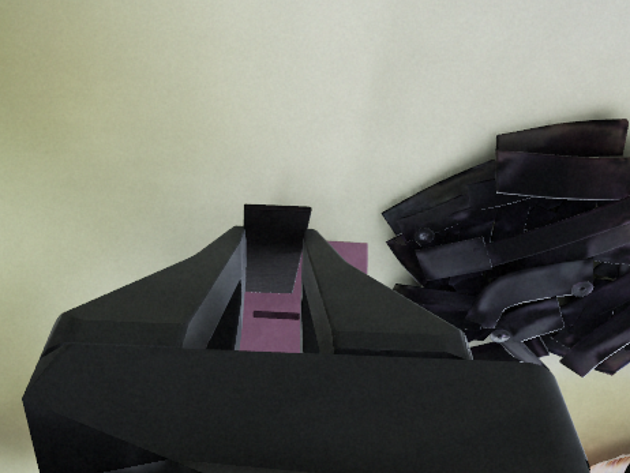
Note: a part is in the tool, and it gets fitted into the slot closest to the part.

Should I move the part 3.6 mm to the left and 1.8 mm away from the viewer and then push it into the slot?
No. That move goes the wrong way. Shift the part 3.6 mm to the right and 1.8 mm away from the viewer. Then slide it straight in.
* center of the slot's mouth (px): (276, 315)
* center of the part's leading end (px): (267, 291)
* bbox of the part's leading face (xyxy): [242, 287, 292, 294]
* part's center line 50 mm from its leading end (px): (276, 222)
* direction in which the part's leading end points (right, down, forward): [-0.06, 0.30, 0.95]
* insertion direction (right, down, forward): [-0.04, 0.30, 0.95]
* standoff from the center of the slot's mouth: 30.2 mm
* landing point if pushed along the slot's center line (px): (265, 319)
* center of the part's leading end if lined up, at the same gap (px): (279, 286)
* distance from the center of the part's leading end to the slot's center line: 4.0 mm
